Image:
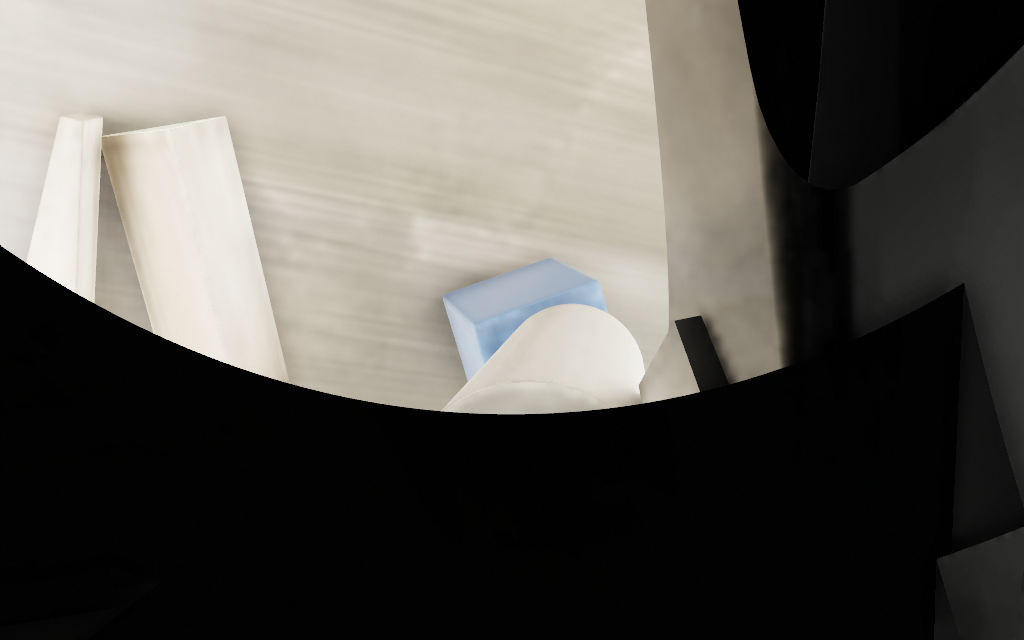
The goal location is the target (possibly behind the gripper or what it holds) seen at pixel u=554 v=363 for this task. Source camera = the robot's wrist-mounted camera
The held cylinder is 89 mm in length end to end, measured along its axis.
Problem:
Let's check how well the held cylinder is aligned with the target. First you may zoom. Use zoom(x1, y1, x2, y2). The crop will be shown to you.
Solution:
zoom(420, 180, 750, 510)
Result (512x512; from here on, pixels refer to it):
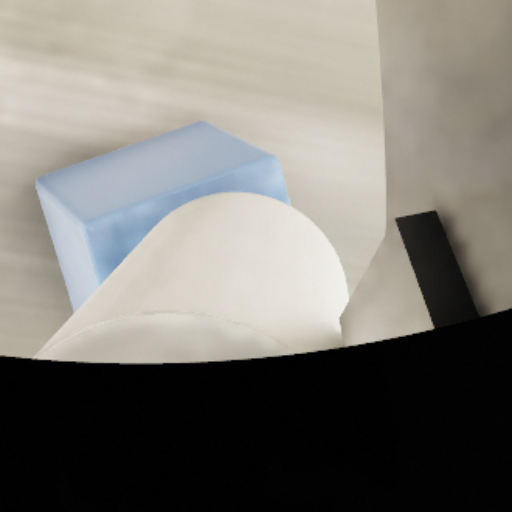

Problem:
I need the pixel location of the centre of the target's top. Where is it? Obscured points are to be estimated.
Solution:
(209, 284)

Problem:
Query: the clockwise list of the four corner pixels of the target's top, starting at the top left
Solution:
(82, 224), (281, 153), (326, 340), (138, 414)

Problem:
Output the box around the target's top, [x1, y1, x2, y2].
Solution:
[82, 153, 326, 414]

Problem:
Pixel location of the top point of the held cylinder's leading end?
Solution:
(238, 191)

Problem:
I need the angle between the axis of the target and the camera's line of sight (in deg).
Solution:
26°

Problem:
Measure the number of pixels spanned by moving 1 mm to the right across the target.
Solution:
6.9

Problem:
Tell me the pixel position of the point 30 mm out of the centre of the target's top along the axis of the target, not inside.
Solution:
(296, 355)

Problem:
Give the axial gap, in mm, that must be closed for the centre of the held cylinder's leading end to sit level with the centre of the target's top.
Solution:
10 mm

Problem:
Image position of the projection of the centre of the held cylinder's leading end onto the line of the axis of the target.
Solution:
(235, 305)

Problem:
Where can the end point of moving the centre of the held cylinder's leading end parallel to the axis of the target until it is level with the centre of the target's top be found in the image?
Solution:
(210, 281)

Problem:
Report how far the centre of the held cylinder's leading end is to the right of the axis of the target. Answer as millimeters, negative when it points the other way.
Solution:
0

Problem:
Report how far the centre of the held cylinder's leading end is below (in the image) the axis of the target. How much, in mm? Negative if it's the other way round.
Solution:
0

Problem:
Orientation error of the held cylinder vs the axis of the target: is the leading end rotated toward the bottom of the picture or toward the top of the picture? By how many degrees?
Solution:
Down, 8°

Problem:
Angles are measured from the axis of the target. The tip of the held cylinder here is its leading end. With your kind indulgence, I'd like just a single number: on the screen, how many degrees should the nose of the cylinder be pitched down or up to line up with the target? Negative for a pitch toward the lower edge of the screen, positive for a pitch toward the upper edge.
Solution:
+8°
